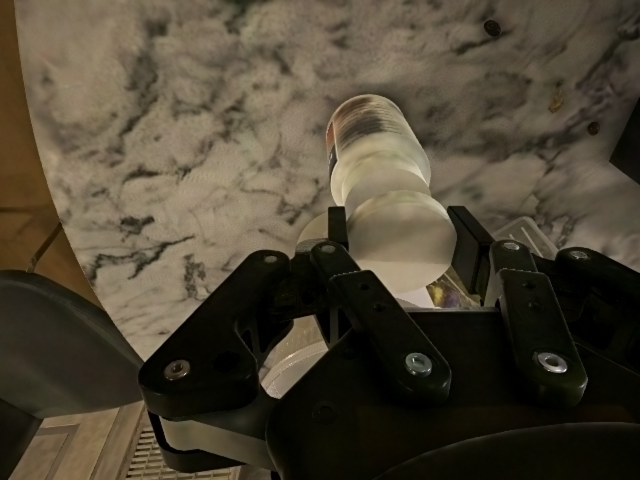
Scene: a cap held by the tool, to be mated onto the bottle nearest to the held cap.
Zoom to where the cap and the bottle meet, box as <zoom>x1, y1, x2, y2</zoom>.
<zoom>320, 170, 490, 340</zoom>
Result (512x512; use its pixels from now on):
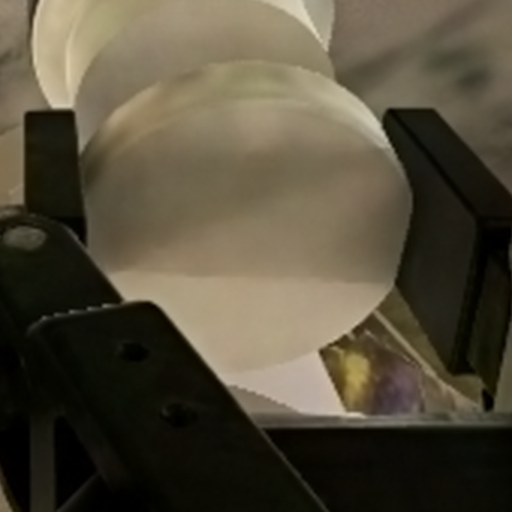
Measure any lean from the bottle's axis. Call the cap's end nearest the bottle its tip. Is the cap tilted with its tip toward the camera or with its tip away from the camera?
It's tilted 2° with its tip away from the camera.
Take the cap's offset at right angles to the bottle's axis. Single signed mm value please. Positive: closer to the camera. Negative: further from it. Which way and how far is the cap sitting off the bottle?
-3.0
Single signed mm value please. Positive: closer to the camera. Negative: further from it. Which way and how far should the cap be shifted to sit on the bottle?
3.0
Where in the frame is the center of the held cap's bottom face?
(227, 205)
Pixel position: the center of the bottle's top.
(203, 115)
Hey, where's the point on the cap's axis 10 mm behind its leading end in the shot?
(240, 247)
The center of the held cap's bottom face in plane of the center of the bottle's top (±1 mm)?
No
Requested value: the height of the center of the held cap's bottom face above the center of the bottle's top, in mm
19.6
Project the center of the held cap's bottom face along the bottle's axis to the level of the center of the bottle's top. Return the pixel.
(206, 130)
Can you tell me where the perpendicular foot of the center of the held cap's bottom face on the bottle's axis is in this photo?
(224, 188)
